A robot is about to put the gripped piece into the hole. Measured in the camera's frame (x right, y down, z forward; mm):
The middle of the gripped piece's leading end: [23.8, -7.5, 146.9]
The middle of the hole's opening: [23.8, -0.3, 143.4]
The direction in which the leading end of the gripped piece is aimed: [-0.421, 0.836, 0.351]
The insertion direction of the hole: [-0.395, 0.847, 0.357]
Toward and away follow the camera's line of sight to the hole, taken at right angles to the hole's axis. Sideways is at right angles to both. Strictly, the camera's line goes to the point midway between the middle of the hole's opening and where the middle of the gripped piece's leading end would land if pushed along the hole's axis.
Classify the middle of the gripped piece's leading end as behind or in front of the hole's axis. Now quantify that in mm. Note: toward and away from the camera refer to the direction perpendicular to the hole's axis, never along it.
behind, 5.1 mm
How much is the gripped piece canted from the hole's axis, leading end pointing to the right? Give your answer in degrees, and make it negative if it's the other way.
-2
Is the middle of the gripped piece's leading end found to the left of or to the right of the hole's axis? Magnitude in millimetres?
left, 3.8 mm
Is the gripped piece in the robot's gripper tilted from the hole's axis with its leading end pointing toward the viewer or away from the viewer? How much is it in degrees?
toward, 1°
